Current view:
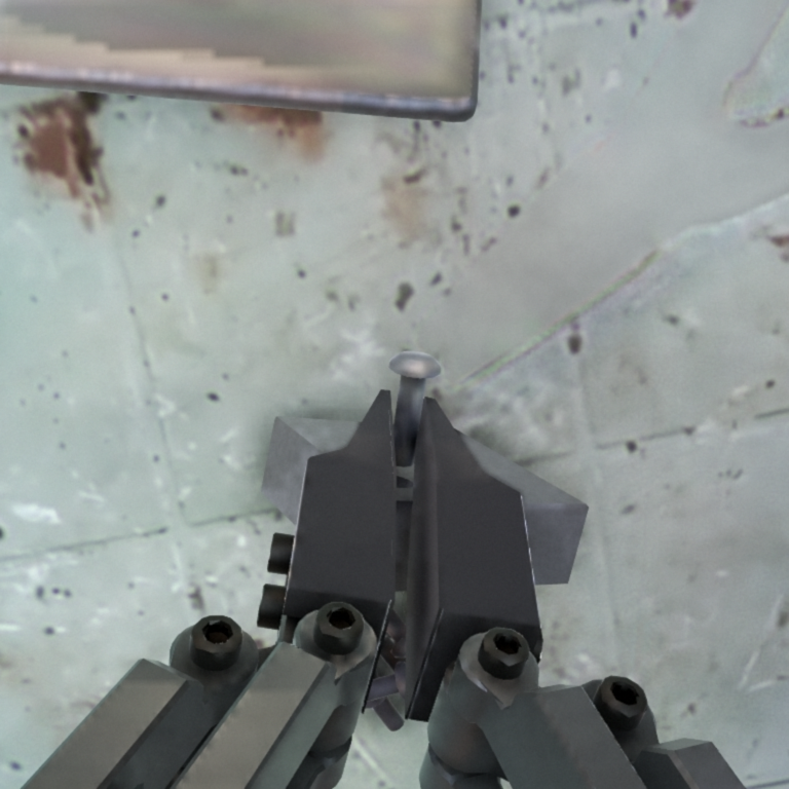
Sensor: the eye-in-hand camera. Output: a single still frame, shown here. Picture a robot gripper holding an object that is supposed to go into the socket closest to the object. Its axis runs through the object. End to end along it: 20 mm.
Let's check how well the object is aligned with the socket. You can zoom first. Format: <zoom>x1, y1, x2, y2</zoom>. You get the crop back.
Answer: <zoom>280, 340, 490, 550</zoom>
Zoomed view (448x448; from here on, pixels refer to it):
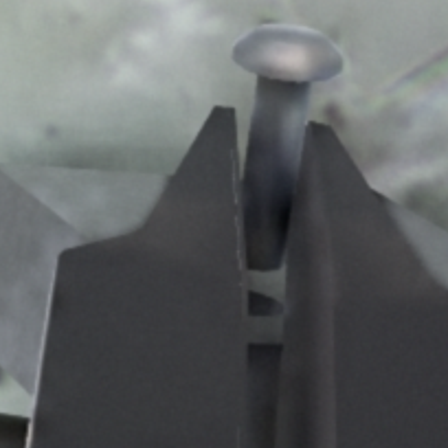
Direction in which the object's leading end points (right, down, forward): [-0.13, 0.93, 0.35]
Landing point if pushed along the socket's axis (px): (252, 284)
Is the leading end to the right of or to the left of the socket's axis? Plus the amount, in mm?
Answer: Right, 0.4 mm
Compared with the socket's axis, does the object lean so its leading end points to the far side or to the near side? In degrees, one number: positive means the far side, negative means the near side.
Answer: 9
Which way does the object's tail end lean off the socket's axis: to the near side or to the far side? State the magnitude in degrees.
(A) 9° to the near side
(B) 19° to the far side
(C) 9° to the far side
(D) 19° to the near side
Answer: A
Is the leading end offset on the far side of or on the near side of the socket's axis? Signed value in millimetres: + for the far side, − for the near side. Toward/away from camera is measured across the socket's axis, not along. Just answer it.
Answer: 5.2
